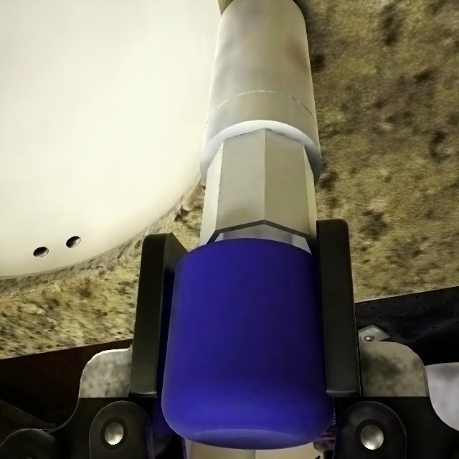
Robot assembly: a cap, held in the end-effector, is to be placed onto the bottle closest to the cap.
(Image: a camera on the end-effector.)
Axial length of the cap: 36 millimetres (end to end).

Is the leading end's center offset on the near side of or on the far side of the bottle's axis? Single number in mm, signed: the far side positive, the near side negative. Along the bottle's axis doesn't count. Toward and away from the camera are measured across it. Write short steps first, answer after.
Leading end at (249, 278), bottle at (259, 261)
Gap along the axis ≈ 4.2 mm
Pushed straight on, it lands at (250, 264)
Its miss has a component of 3.7 px to the far side
Scale that way ≈ 2.41 px/mm
Offset = 3.7 / 2.41 = 1.5 mm
Answer: 1.5
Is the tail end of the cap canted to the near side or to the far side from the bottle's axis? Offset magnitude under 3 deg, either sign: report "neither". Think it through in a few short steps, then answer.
If it were straight, the cap would be seen about 56° from end-on
It's seen about 62° from end-on
Its tail end leans 62 - 56 = 6° to the far side, so its leading end points to the near side
Answer: far side
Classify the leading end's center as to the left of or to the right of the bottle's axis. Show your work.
Leading end at (249, 278), bottle at (259, 261)
Gap along the axis ≈ 4.2 mm
Pushed straight on, it lands at (250, 264)
Its miss has a component of 9.0 px left
Scale that way ≈ 4.06 px/mm
Offset = 9.0 / 4.06 = 2.2 mm
Answer: left
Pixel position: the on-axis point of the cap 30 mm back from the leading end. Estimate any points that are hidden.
(247, 407)
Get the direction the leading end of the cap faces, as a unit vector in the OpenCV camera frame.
[0.04, -0.83, 0.56]
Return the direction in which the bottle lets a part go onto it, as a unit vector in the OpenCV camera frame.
[0.06, -0.76, 0.65]
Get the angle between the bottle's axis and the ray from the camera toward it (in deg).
53 deg
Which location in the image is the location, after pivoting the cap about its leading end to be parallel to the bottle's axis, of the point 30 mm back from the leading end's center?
(245, 402)
